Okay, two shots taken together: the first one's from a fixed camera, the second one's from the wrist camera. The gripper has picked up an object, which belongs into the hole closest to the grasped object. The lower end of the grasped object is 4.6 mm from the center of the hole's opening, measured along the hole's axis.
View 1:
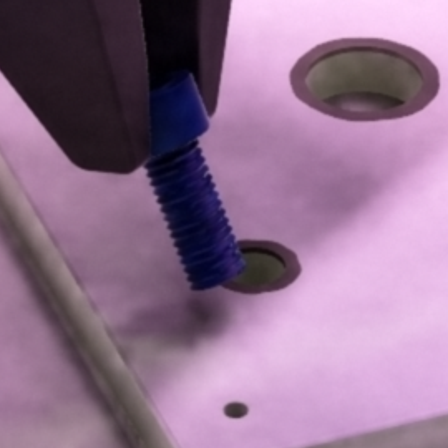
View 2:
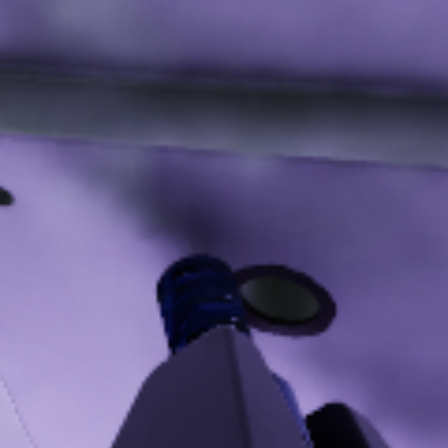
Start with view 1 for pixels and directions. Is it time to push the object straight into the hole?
No. Swing the object's tail end 21° to the right and 21° toward the viewer, pivoting on its leading end. Shift the object 4.8 mm to the right and 9.1 mm away from the viewer. Then push it straight in.
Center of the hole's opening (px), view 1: (253, 266)
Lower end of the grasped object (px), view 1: (218, 278)
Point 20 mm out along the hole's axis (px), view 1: (254, 146)
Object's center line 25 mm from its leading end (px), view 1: (153, 110)
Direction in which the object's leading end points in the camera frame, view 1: [0.35, 0.91, 0.21]
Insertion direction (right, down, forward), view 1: [0.00, 0.83, 0.56]
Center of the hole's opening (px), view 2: (279, 302)
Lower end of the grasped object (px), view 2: (194, 286)
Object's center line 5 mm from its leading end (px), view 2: (202, 315)
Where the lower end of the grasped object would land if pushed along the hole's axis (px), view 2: (205, 251)
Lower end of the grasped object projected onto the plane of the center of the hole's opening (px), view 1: (218, 305)
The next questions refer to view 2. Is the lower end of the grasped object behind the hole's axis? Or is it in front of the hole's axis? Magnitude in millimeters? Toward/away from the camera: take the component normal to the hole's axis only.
In front, 5.1 mm
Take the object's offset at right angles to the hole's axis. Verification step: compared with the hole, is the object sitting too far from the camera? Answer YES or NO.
NO
